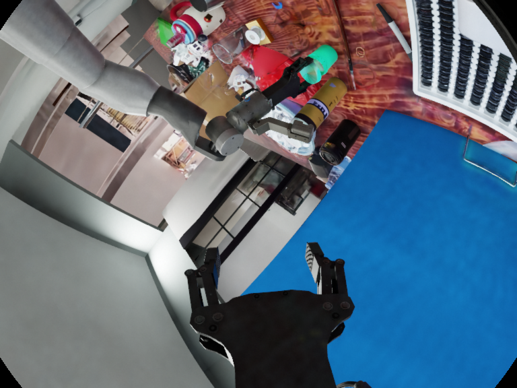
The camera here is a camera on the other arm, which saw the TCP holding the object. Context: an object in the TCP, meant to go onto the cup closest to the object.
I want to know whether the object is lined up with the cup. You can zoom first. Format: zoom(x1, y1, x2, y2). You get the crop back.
zoom(290, 10, 390, 110)
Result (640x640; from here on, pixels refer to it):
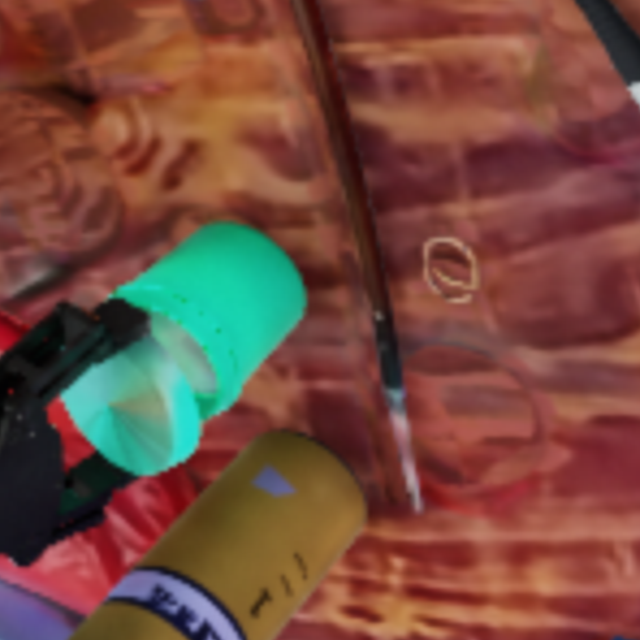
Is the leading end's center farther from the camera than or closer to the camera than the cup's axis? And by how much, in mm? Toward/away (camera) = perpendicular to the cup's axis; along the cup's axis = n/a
Unclear from this view: somewhere between 8.0 mm closer and 4.0 mm farther. A closer look or another angle would help.
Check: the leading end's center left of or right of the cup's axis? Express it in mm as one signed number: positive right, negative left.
1.6
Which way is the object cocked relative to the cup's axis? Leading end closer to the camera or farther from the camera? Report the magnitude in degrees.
Closer, 6 degrees
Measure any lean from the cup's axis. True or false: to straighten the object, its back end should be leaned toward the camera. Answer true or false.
true
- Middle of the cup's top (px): (156, 363)
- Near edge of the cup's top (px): (191, 329)
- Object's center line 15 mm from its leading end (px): (109, 404)
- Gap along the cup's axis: 14.2 mm
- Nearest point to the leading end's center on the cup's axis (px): (137, 382)
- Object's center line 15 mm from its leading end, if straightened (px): (116, 408)
